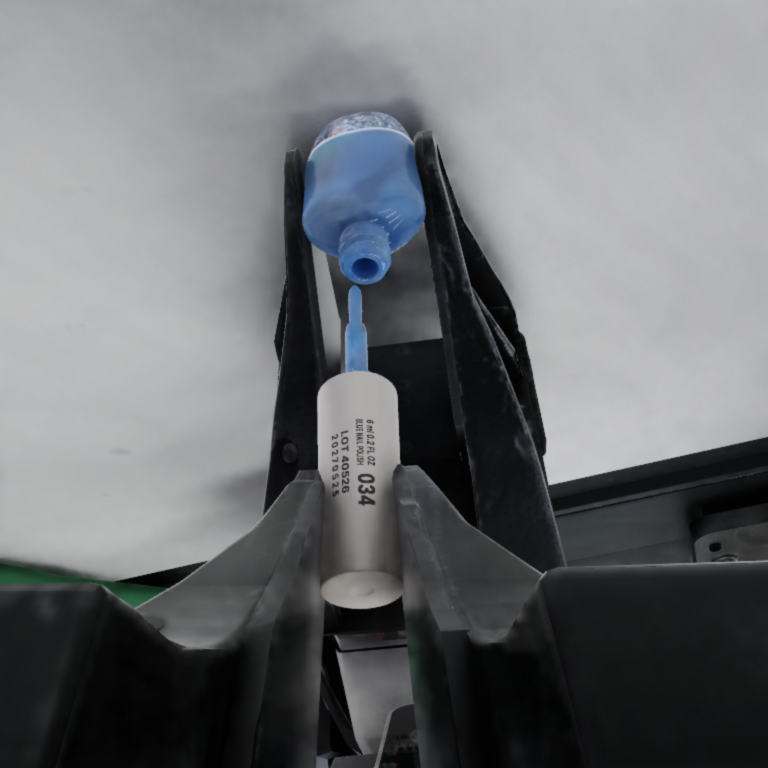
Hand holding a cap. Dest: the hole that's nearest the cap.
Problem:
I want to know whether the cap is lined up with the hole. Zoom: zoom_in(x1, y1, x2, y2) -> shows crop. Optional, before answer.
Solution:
zoom_in(280, 220, 460, 400)
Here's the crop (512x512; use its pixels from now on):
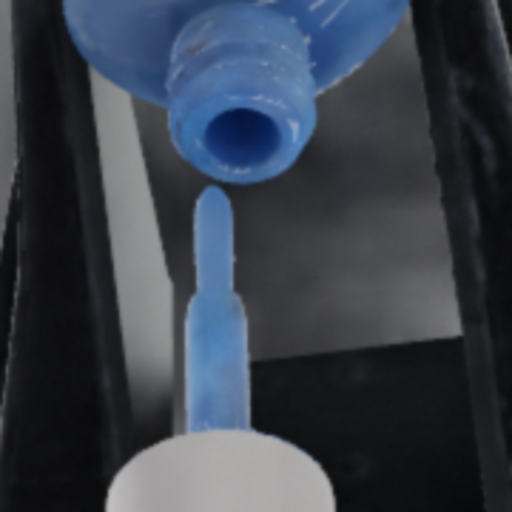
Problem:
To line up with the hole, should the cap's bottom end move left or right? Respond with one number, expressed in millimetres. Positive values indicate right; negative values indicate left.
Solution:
2.6
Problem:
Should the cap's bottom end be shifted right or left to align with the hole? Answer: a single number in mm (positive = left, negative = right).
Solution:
-2.6
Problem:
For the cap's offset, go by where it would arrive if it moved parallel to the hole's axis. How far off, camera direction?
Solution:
1.9 mm too far from the camera.
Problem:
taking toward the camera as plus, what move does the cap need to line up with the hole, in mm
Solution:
+1.9 mm
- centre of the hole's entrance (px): [242, 138]
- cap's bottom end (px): [212, 192]
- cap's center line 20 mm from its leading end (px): [217, 364]
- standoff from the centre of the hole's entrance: 4.4 mm
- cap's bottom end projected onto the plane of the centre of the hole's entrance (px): [211, 156]
